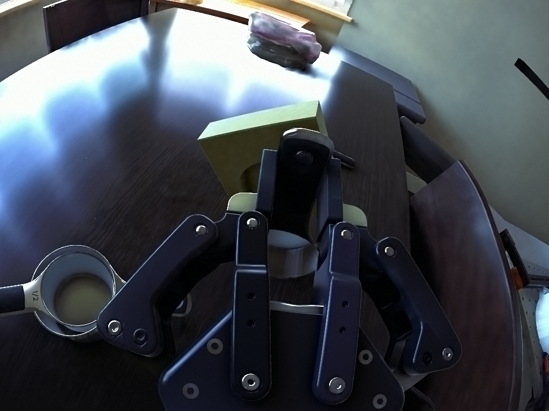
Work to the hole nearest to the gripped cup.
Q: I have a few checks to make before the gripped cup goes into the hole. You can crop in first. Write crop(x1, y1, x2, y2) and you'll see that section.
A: crop(190, 110, 380, 300)
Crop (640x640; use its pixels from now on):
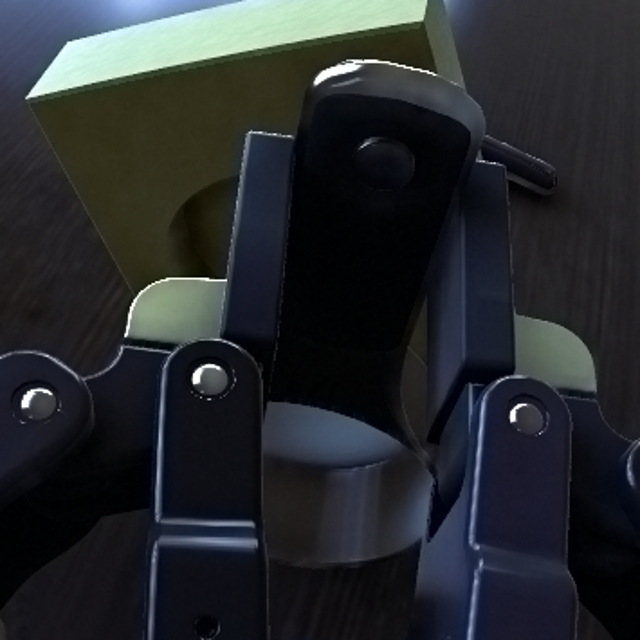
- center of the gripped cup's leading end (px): [311, 390]
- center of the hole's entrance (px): [287, 274]
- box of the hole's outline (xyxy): [165, 172, 415, 360]
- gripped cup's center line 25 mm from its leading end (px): [293, 484]
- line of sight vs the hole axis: 45°
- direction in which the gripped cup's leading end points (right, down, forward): [0.17, -0.73, 0.67]
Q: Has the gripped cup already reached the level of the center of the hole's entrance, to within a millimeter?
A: no
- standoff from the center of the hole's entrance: 33.6 mm
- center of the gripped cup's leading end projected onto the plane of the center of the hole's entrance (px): [337, 286]
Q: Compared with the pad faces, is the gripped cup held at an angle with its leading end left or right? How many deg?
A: right, 6°
